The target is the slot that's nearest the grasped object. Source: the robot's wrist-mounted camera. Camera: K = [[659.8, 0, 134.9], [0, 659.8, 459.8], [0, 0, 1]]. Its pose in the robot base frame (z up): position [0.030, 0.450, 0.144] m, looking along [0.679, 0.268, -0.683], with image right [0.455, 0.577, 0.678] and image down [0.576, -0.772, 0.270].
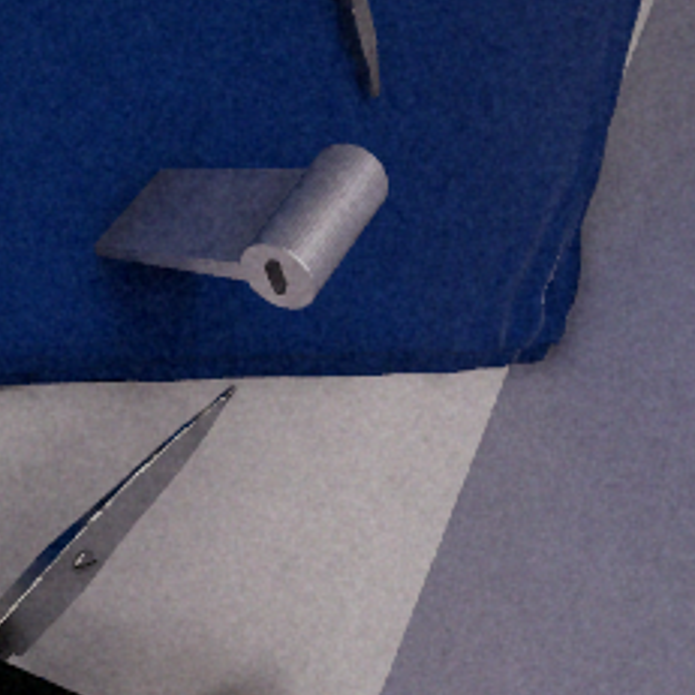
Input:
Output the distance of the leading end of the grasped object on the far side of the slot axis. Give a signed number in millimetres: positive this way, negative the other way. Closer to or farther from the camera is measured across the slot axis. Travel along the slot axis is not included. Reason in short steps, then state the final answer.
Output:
Leading end at [234, 387], slot at [276, 277]
Gap along the axis ≈ 23.7 mm
Pushed straight in, it lands at [293, 305]
Its miss has a component of 12.4 px further from the camera
Scale that way ≈ 2.81 px/mm
Offset = 12.4 / 2.81 = 4.4 mm
Answer: +4.4
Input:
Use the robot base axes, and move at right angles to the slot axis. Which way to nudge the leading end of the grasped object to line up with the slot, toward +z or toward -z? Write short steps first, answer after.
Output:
Move to the right ≈ -6.3 mm, along [0.69, 0.00, 0.73]
Move further from the camera ≈ -4.4 mm, along [0.73, 0.00, -0.69]
z: -6.3 × 0.73 + -4.4 × -0.69 = -1.6 mm
Answer: -z
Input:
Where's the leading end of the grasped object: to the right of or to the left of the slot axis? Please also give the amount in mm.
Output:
Right, 6.3 mm
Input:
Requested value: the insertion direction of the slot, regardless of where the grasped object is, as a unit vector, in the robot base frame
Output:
[0.00, 1.00, 0.00]
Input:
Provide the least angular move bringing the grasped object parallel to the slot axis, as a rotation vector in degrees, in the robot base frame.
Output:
[-6, 0, 3]
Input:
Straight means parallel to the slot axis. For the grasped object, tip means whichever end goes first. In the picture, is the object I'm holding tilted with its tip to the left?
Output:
No
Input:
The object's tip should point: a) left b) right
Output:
a
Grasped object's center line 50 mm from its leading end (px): [66, 569]
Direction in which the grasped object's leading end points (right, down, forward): [0.67, -0.71, 0.24]
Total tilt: 7 deg
